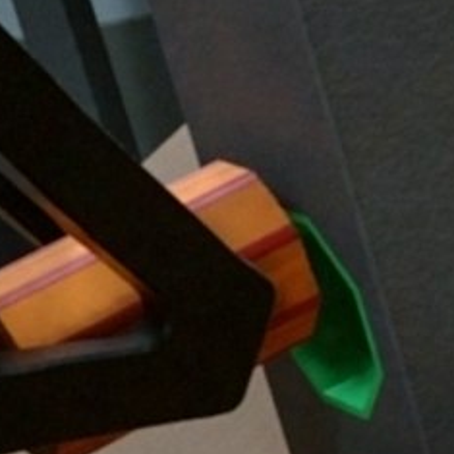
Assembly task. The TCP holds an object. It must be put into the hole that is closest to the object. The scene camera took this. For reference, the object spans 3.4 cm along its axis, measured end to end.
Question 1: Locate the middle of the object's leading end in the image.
[267, 248]

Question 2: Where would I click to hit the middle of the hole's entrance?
[315, 311]

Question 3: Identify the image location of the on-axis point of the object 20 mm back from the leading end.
[116, 325]

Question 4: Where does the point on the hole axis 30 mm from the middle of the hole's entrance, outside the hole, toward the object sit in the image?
[92, 418]

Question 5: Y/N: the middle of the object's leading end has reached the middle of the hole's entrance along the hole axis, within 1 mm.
No

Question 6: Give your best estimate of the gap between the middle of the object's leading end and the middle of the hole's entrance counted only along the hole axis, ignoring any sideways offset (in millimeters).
4.8 mm

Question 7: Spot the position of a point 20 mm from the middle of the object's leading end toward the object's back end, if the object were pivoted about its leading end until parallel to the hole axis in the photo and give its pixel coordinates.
[115, 320]

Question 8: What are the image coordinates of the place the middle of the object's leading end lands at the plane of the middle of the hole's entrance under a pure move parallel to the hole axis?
[302, 231]

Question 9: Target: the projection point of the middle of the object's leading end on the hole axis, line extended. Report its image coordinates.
[280, 327]

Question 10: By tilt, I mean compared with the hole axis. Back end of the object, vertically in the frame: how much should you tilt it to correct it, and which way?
2°, up

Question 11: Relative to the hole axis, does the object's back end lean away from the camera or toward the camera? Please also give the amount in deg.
Away, 1°

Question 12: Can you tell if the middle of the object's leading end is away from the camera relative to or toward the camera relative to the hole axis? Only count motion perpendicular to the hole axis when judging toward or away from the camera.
Toward

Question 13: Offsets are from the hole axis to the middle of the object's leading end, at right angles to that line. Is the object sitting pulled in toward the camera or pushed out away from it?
Pulled in toward the camera, 6.7 mm.
